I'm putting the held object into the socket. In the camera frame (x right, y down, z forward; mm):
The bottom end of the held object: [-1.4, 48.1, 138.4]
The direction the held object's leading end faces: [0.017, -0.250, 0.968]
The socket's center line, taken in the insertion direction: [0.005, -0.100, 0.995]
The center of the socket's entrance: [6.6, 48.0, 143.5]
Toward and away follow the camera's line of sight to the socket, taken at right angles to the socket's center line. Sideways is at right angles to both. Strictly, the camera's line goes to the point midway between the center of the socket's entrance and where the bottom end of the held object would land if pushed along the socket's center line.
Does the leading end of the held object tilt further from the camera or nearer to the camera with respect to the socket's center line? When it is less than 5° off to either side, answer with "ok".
nearer

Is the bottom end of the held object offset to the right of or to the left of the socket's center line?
left

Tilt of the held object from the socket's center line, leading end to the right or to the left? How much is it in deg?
right, 1°

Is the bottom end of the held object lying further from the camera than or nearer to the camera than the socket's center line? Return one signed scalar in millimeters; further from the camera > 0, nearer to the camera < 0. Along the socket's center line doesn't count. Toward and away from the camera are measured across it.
-0.6
